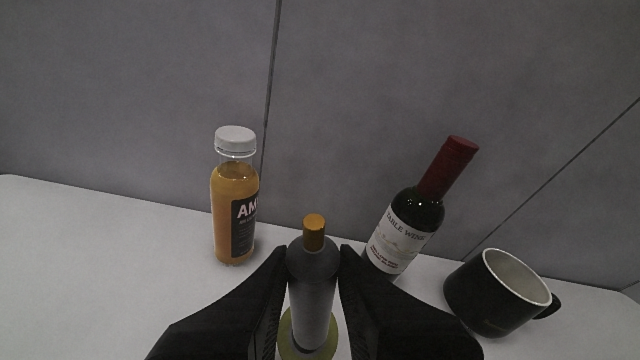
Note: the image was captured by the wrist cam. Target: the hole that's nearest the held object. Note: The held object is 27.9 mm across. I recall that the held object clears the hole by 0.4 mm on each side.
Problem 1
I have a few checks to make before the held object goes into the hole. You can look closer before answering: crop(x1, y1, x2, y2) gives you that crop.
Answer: crop(240, 230, 370, 360)
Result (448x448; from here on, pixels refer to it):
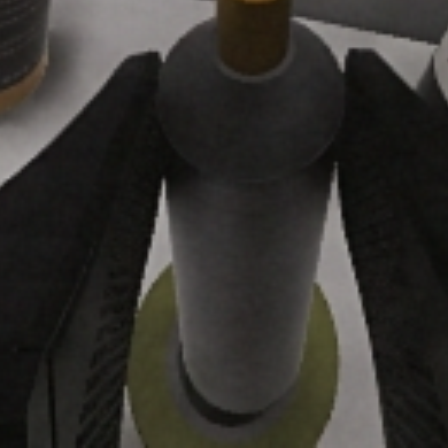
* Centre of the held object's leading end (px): (243, 338)
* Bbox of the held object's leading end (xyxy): [182, 271, 303, 415]
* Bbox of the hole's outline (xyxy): [177, 288, 289, 426]
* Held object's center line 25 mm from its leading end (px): (244, 293)
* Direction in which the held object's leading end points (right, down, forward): [-0.04, 0.80, 0.59]
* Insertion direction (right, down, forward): [-0.05, 0.67, 0.74]
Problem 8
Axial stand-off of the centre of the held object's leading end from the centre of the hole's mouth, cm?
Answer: Unclear from nearly end-on: probably 1.20 to 3.50 cm. A look from the side would settle it.
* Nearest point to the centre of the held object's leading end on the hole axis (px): (234, 340)
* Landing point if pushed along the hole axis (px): (241, 352)
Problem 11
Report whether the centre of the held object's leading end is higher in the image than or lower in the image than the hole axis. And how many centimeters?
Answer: 0.03 cm higher
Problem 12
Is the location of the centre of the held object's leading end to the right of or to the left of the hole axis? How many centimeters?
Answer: 0.20 cm right
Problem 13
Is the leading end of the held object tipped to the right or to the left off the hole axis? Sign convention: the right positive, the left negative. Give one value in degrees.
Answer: 1
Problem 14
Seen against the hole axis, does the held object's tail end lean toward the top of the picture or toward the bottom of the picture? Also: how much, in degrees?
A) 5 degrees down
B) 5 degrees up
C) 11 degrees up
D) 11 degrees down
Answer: C
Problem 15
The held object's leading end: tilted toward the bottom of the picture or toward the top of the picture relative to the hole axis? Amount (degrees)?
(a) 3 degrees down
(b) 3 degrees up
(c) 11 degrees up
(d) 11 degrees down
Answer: d
